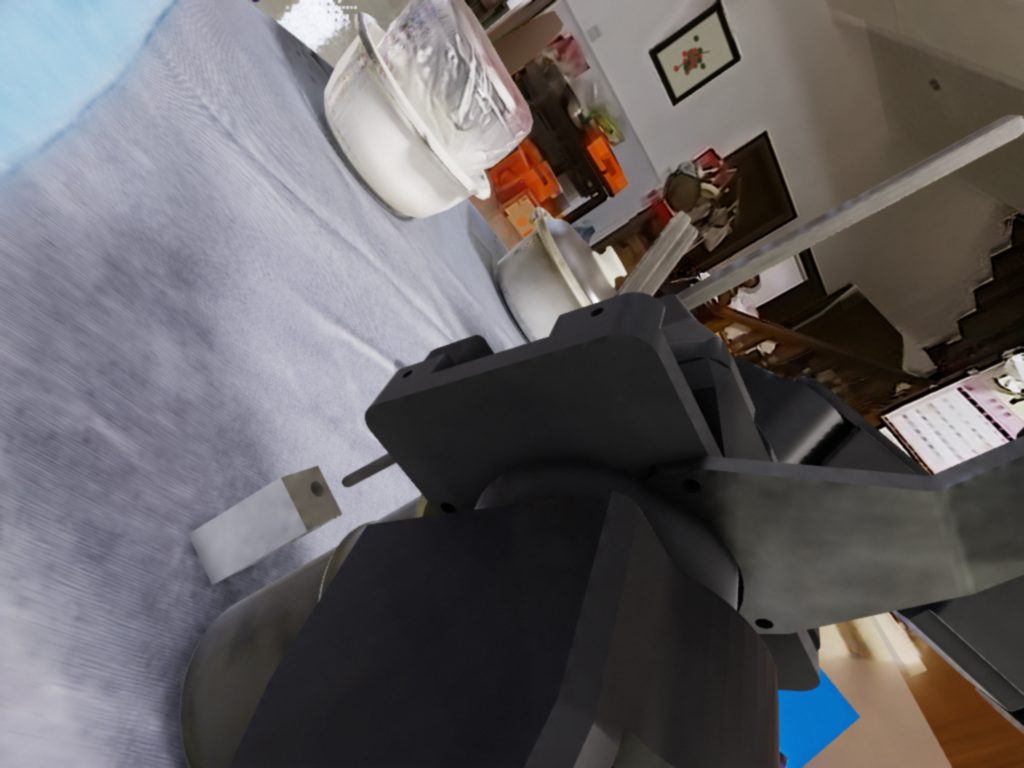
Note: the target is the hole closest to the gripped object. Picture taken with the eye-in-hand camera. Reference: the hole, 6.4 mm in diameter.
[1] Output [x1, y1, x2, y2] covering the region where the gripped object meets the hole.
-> [300, 420, 410, 530]
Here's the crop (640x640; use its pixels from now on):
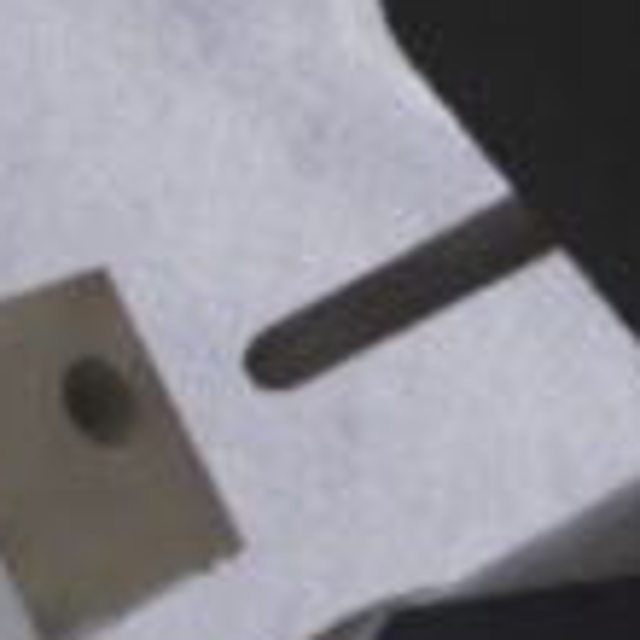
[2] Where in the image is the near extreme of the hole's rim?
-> (71, 419)
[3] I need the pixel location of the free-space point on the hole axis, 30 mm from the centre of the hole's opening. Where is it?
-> (454, 193)
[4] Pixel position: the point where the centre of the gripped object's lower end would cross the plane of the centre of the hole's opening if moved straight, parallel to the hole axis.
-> (176, 417)
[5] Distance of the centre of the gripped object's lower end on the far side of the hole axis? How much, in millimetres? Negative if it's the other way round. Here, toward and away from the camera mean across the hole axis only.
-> 5.6
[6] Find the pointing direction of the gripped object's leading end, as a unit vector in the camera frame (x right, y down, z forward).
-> [-0.87, 0.47, 0.18]
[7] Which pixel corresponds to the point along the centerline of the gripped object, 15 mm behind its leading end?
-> (448, 268)
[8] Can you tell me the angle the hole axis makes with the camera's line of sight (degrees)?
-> 52
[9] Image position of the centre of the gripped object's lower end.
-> (258, 370)
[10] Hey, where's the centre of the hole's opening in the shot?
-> (101, 402)
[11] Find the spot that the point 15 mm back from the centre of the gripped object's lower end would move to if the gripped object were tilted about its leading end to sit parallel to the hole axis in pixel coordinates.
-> (431, 268)
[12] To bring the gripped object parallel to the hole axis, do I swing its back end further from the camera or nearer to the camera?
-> nearer
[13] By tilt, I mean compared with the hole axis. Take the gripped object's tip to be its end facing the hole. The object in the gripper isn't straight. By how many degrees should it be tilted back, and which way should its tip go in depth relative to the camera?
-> 7°, tip away from the camera
